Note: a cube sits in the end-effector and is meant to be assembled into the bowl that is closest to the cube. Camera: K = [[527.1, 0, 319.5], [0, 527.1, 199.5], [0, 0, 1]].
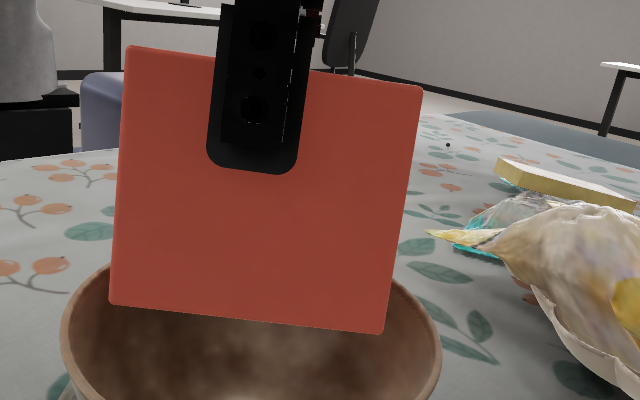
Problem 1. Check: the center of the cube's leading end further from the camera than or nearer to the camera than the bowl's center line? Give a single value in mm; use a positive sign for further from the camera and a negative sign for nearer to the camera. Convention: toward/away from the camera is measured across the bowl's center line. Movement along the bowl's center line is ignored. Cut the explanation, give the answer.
8.3
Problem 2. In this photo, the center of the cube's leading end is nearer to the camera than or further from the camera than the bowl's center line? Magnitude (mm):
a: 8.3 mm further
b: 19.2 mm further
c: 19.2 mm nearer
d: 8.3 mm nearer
a
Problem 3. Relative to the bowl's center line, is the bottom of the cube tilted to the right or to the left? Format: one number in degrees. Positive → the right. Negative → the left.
-1
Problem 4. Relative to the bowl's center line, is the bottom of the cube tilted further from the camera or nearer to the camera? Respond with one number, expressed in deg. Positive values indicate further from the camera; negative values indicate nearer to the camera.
-10
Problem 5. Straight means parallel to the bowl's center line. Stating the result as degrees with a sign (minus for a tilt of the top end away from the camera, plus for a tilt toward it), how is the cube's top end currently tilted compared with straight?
-10°
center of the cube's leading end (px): (250, 276)
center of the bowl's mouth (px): (259, 311)
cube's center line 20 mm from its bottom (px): (257, 218)
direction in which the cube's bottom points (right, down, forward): [-0.14, 0.97, 0.18]
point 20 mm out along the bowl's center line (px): (266, 256)
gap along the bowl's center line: 7.6 mm
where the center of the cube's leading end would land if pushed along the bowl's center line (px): (248, 296)
